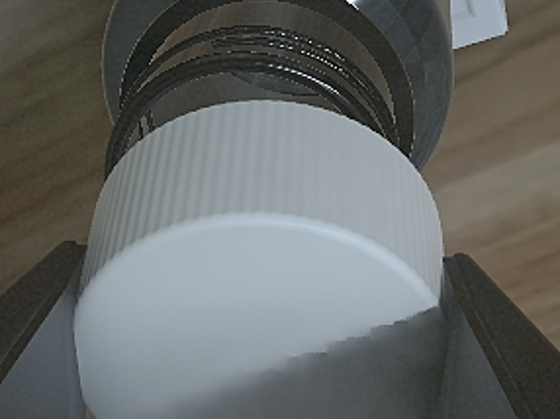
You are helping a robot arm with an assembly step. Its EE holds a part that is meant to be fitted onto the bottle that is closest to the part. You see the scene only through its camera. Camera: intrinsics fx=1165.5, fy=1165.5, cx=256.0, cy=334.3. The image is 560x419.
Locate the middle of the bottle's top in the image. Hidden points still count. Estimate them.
(247, 196)
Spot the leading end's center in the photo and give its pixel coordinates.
(266, 248)
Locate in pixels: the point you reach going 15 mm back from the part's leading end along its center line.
(260, 346)
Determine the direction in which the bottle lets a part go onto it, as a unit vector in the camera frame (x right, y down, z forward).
[0.12, -0.59, 0.80]
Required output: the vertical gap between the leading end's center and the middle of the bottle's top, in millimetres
8 mm
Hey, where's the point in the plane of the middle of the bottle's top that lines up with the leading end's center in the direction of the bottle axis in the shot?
(273, 211)
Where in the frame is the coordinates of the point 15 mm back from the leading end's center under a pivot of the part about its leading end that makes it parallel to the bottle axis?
(249, 331)
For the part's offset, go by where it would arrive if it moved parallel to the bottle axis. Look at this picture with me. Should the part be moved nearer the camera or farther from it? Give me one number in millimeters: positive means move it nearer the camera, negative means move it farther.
+1 mm
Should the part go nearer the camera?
Yes
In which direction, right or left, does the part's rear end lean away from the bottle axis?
Right
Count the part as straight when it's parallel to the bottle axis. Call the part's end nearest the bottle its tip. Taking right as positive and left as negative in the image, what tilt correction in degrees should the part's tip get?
5.3°
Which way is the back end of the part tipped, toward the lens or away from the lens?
Away from the lens
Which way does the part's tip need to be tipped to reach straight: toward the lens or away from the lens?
Away from the lens, by 5.9°.
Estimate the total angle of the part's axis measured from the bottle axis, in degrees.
7.9 degrees
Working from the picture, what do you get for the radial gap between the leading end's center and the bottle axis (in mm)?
3 mm
